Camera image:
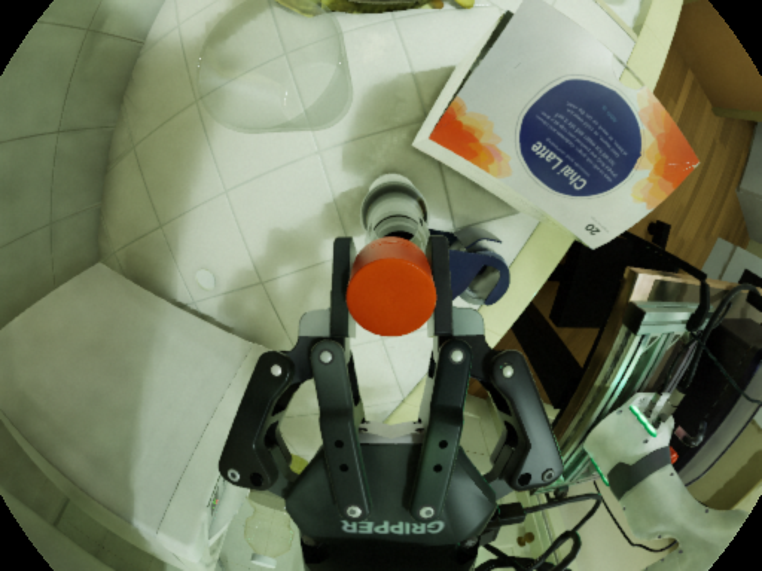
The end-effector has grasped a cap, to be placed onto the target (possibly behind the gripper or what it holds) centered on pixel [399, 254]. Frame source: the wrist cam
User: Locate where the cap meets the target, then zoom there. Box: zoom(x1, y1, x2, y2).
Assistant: zoom(320, 200, 470, 350)
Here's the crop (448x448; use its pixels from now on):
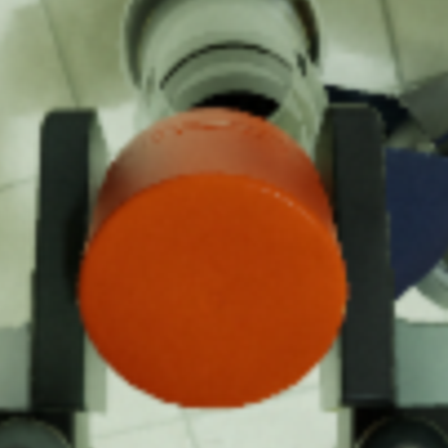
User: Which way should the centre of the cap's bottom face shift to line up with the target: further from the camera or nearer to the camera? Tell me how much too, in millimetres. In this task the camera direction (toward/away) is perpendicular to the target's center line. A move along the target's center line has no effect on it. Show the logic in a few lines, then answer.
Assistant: Leading end at [212, 219], target at [237, 162]
Gap along the axis ≈ 7.5 mm
Pushed straight on, it lands at [211, 198]
Its miss has a component of 33.8 px further from the camera
Scale that way ≈ 6.61 px/mm
Offset = 33.8 / 6.61 = 5.1 mm
Answer: 5.1 mm nearer
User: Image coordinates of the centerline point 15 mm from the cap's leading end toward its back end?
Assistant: [212, 271]
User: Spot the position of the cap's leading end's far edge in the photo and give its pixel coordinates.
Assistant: [220, 319]
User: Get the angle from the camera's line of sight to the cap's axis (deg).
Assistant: 25
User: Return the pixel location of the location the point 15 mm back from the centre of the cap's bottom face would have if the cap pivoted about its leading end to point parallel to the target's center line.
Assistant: [213, 268]
